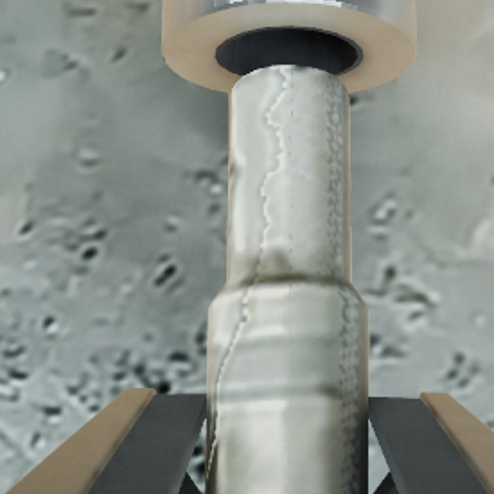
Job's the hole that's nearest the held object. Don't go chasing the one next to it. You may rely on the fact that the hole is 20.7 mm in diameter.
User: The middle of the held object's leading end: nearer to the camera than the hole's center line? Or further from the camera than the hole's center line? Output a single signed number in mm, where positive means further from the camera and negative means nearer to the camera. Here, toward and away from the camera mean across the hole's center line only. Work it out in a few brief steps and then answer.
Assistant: Leading end at (289, 91), hole at (289, 56)
Gap along the axis ≈ 6.0 mm
Pushed straight in, it lands at (289, 57)
Its miss has a component of 1.2 px further from the camera
Scale that way ≈ 2.48 px/mm
Offset = 1.2 / 2.48 = 0.5 mm
Final answer: 0.5
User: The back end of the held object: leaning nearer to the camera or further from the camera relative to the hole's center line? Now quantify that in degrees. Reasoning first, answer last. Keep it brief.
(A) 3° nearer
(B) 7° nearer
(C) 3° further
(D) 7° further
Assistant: If it were straight, the held object would be seen about 68° from end-on
It's seen about 61° from end-on
Its back end leans 68 - 61 = 7° nearer to the camera, so its leading end points further from the camera
Final answer: B
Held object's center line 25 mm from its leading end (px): (289, 239)
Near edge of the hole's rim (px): (289, 28)
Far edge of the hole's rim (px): (289, 80)
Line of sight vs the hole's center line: 66°
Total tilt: 7°
